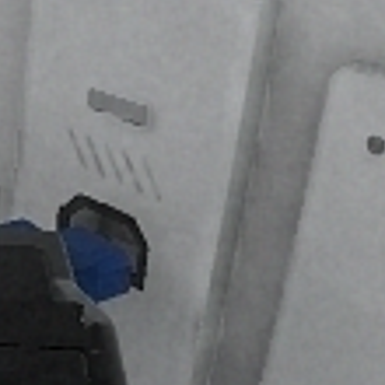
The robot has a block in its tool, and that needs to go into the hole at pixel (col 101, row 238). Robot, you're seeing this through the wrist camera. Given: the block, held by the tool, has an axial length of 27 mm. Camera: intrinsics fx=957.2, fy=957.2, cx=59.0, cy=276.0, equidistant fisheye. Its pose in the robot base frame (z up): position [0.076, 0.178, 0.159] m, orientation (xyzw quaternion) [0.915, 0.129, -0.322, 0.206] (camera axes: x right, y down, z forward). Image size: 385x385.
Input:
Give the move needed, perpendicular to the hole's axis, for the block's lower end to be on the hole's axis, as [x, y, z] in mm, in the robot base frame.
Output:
[-9.3, -3.8, 0.0]
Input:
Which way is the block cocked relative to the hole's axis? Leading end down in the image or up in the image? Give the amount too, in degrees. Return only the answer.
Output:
down, 6 degrees
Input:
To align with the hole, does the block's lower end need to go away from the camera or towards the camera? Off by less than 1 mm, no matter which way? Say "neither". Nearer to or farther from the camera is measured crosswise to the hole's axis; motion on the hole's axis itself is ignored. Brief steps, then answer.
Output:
Leading end at x=100, y=256, hole at x=101, y=238
Gap along the axis ≈ 12.9 mm
Pushed straight in, it lands at x=141, y=237
Its miss has a component of 36.6 px towards the camera
Scale that way ≈ 3.83 px/mm
Offset = 36.6 / 3.83 = 9.6 mm
Answer: away
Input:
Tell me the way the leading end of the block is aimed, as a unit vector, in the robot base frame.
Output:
[0.17, 0.01, -0.99]
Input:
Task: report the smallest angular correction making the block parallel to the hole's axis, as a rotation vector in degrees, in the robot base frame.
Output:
[-1, 10, 0]
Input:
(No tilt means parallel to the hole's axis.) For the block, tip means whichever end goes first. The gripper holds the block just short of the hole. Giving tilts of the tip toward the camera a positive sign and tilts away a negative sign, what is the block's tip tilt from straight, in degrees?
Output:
+8°
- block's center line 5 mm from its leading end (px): x=80, y=262
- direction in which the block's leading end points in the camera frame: [0.76, -0.24, 0.60]
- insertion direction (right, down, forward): [0.64, -0.29, 0.71]
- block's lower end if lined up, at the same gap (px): x=60, y=256
